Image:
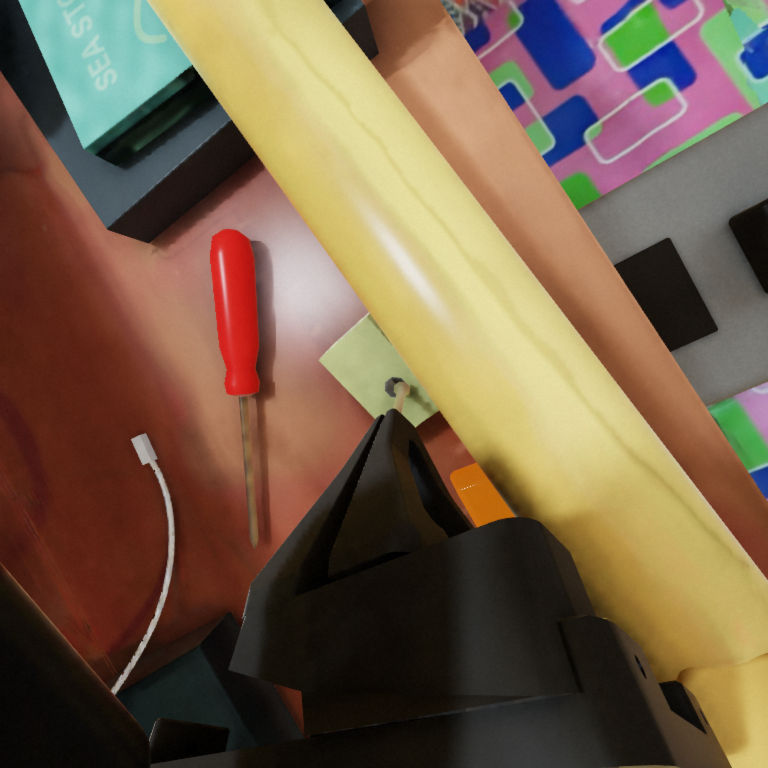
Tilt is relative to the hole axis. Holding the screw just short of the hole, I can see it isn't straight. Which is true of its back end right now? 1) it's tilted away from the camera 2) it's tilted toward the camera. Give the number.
1
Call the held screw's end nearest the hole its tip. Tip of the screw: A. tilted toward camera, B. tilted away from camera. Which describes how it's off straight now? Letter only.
A
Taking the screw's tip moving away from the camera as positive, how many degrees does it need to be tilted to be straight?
5°
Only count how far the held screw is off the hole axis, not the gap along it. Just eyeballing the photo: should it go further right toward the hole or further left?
It should go further left.
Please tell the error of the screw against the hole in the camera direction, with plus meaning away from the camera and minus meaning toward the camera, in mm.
-2.0 mm
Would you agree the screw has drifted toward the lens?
Yes
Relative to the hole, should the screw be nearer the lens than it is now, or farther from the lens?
Farther
